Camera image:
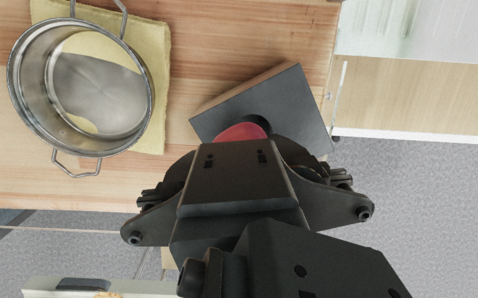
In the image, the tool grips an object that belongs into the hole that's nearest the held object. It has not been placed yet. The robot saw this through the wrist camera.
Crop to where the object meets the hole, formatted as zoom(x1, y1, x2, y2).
zoom(190, 90, 300, 200)
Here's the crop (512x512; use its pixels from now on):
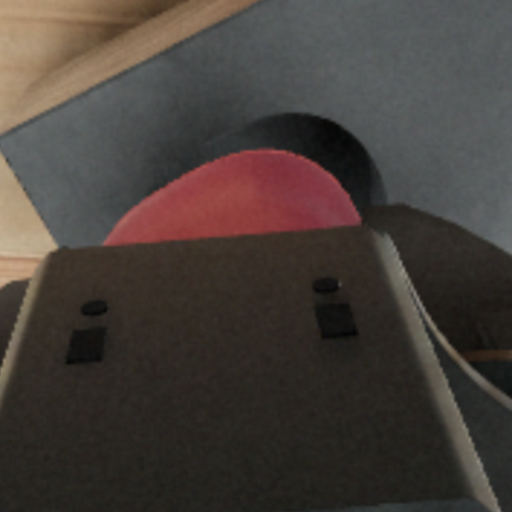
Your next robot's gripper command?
Shift the object 5 mm to the right. Then push it straight in.
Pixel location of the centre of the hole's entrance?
x=267, y=242
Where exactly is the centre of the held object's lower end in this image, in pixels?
x=239, y=286
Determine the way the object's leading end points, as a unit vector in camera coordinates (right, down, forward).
[-0.01, -0.37, 0.93]
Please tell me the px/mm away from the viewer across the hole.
5.8
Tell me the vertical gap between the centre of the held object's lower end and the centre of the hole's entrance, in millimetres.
18
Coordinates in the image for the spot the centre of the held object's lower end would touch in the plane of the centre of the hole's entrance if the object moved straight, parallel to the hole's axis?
x=237, y=245
